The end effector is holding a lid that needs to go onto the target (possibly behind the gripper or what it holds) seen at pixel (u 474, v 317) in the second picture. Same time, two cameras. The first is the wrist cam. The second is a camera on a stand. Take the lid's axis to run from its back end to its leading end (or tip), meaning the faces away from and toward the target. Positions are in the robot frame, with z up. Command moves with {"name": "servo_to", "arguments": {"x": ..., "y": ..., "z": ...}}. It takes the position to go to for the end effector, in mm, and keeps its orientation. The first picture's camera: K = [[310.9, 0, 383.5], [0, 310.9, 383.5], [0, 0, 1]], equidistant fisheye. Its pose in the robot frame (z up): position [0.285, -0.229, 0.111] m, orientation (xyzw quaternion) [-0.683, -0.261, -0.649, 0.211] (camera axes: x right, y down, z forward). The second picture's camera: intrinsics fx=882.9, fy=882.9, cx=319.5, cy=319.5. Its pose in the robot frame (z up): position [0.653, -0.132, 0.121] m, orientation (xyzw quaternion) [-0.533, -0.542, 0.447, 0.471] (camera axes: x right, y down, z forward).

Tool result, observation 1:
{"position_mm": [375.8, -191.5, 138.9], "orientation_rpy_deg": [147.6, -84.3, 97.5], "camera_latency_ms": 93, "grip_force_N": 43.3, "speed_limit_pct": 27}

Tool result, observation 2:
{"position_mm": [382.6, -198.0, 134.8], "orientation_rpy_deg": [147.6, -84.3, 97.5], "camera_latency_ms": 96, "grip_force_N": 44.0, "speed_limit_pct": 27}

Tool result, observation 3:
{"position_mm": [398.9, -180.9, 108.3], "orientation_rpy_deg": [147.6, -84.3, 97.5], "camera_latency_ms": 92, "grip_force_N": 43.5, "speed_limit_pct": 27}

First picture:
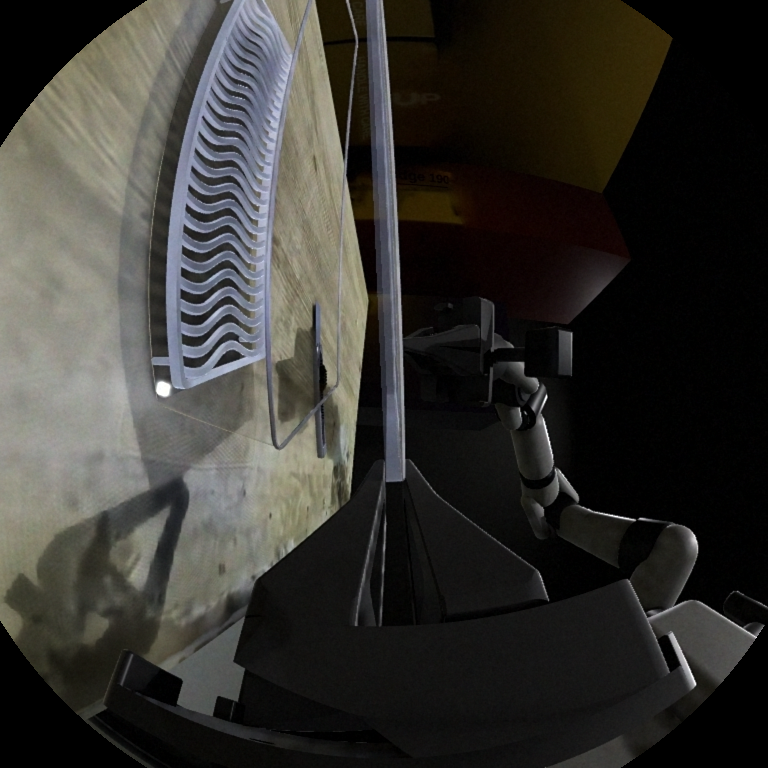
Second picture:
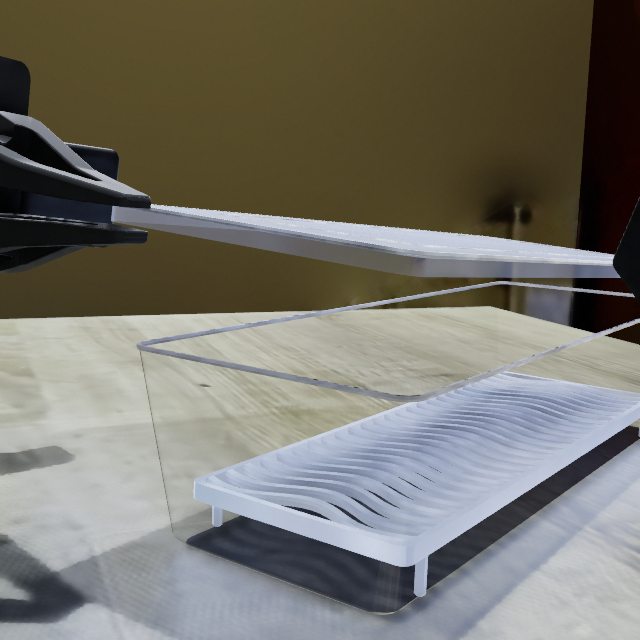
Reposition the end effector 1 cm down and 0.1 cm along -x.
{"name": "servo_to", "arguments": {"x": 397.9, "y": -180.9, "z": 98.3}}
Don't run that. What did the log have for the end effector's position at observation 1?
[375.8, -191.5, 138.9]
